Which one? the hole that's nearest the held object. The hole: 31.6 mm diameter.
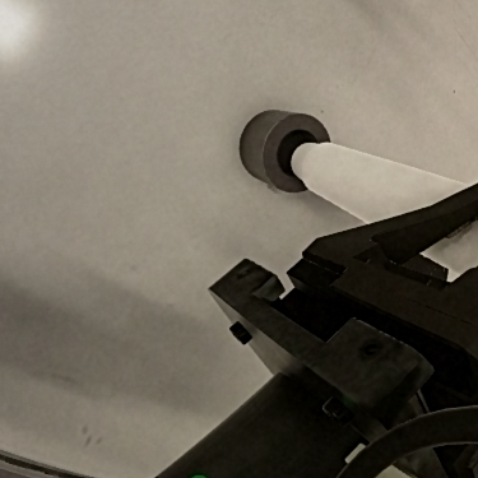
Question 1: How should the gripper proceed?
Swing the held object's rear end 2.8° toward the top of the picture and 3.8° away from the viewer, pivoting on its leading end. Move the held object 2.7 mm toward the top of the picture and 5.6 mm toward the viewer. Then guide it straight in.
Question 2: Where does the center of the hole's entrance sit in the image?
(298, 153)
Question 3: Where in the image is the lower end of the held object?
(307, 160)
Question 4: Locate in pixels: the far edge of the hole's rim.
(317, 159)
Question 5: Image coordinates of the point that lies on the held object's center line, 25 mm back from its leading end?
(326, 168)
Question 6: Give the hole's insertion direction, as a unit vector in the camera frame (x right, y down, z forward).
[-0.54, -0.18, 0.82]
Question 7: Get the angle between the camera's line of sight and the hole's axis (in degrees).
31.9
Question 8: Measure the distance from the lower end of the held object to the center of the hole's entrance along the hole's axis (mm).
3.6
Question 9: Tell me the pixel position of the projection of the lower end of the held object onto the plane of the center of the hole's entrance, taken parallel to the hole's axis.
(304, 159)
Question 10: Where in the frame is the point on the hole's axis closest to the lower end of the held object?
(301, 154)
